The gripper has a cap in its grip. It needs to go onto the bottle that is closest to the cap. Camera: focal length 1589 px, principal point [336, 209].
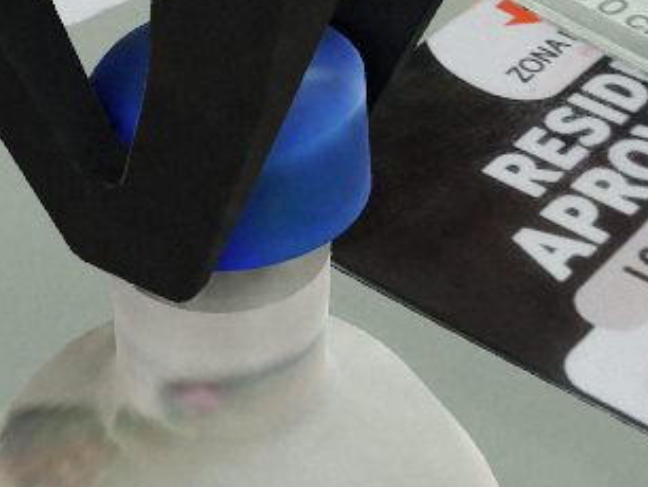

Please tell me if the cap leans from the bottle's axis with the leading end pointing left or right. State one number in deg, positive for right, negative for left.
5.3
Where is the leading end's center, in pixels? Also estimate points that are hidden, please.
[237, 187]
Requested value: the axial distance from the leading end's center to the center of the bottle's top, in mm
8 mm
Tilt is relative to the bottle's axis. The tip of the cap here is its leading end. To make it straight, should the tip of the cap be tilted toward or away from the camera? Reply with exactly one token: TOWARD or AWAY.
AWAY
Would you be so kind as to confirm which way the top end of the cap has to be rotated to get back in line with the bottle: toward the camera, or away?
Toward
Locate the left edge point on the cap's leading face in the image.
[103, 199]
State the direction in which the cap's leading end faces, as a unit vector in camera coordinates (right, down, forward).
[0.06, 0.80, 0.59]
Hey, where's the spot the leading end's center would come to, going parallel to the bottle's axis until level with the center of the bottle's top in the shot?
[237, 244]
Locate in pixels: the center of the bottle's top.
[220, 238]
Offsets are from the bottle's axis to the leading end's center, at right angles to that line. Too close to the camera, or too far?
Too close.
